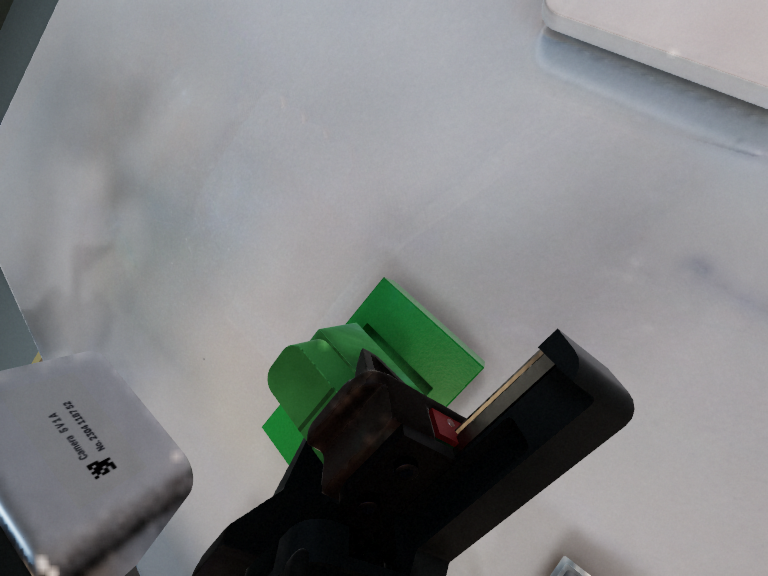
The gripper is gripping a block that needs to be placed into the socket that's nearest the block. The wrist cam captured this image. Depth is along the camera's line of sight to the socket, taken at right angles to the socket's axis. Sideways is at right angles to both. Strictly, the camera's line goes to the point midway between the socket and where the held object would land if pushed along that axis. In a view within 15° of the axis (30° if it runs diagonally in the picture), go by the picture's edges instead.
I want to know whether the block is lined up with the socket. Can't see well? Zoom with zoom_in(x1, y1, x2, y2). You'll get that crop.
zoom_in(270, 270, 510, 510)
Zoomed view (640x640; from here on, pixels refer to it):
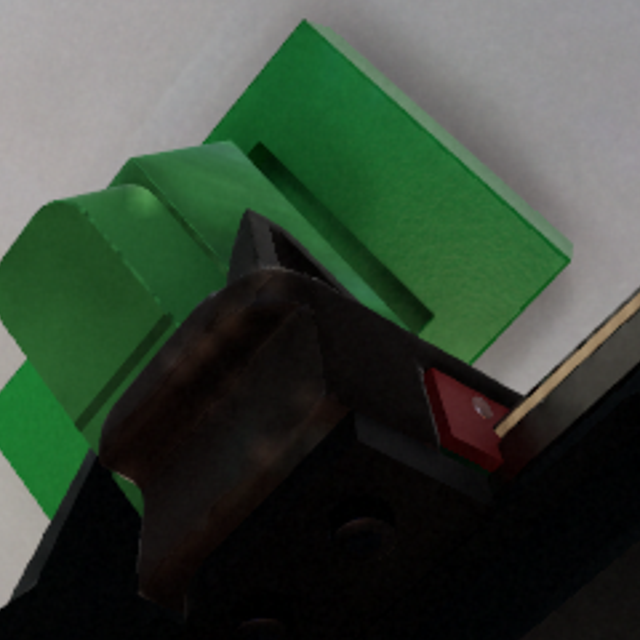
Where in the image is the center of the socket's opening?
[304, 268]
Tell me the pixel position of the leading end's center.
[279, 282]
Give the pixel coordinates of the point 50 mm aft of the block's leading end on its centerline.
[148, 358]
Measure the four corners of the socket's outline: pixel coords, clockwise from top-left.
[259, 140], [435, 316], [352, 405], [188, 225]
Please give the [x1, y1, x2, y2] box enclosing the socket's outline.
[188, 140, 435, 405]
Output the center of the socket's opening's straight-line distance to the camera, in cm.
20.6 cm
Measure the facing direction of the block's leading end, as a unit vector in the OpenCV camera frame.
[0.41, 0.02, 0.91]
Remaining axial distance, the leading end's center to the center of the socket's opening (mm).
26 mm
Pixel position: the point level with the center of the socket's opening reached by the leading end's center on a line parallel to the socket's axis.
[317, 261]
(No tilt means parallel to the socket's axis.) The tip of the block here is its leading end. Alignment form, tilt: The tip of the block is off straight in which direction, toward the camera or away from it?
The tip is off straight by 5.1° toward the camera.
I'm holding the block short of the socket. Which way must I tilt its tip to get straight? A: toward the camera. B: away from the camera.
B
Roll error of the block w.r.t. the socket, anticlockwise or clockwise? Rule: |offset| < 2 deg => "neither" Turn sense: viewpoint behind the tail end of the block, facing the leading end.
neither
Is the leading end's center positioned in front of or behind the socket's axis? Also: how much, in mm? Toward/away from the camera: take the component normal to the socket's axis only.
in front, 4 mm
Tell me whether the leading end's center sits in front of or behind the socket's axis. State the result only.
in front
